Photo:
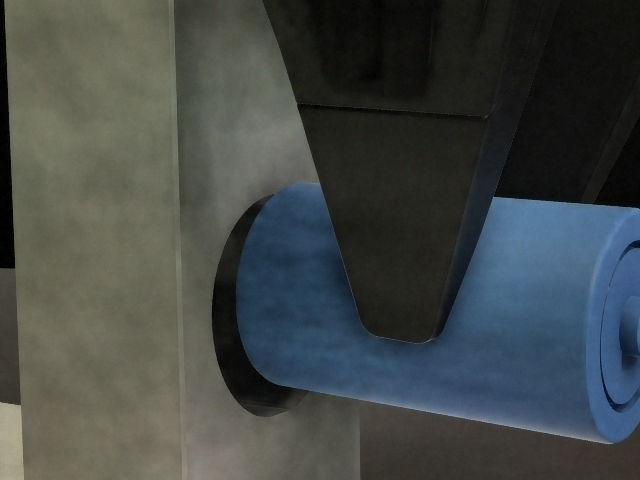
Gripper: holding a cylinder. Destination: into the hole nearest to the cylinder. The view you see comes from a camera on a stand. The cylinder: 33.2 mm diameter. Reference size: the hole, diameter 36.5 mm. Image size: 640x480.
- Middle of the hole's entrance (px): (278, 305)
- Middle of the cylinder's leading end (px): (291, 283)
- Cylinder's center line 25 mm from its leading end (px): (425, 300)
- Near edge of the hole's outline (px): (211, 301)
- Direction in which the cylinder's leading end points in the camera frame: [-0.84, -0.09, 0.54]
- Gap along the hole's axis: 1.9 mm
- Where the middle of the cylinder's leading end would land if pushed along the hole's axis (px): (282, 282)
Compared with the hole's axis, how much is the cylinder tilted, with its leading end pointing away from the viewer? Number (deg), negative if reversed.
1
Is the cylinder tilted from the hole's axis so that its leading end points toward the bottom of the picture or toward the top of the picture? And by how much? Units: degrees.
Up, 3°
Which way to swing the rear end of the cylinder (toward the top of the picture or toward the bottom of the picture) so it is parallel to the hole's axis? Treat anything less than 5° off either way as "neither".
neither
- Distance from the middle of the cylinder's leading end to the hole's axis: 3.8 mm
